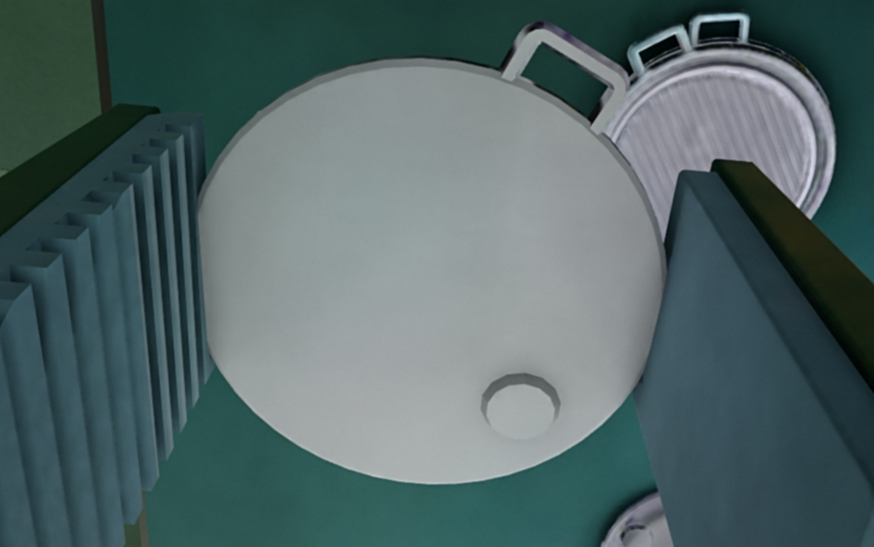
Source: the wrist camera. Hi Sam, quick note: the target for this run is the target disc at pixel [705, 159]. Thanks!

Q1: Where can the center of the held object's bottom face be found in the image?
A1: (438, 274)
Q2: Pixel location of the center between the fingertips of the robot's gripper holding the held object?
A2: (428, 267)
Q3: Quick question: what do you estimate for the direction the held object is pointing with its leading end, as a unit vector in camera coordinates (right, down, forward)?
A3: [0.05, -0.55, 0.83]
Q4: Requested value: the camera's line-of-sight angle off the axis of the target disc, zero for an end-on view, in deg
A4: 24°
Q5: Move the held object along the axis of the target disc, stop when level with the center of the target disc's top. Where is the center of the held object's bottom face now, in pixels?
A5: (466, 40)
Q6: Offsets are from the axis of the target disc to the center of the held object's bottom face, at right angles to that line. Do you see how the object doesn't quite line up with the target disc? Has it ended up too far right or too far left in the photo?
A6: It's ended up too far left.
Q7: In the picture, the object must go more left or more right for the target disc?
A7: More right
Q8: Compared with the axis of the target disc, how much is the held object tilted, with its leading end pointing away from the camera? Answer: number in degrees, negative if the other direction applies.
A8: +1
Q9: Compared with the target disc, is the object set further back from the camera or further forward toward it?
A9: Further forward
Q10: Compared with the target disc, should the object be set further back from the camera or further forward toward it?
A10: Further back
